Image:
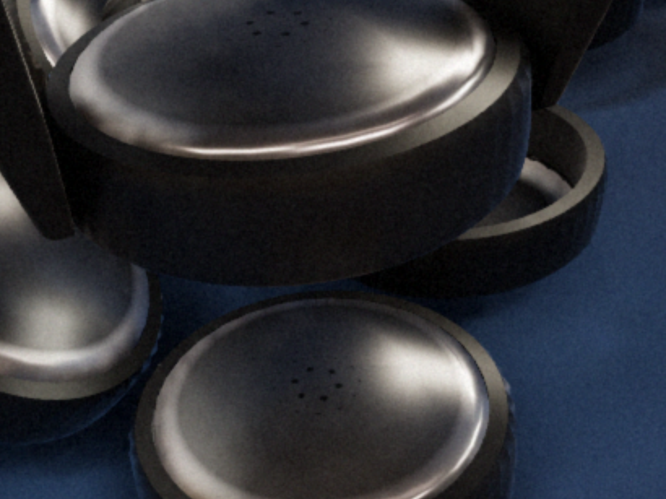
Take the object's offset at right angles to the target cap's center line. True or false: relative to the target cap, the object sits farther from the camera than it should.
True

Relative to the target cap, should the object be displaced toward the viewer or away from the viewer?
Toward the viewer
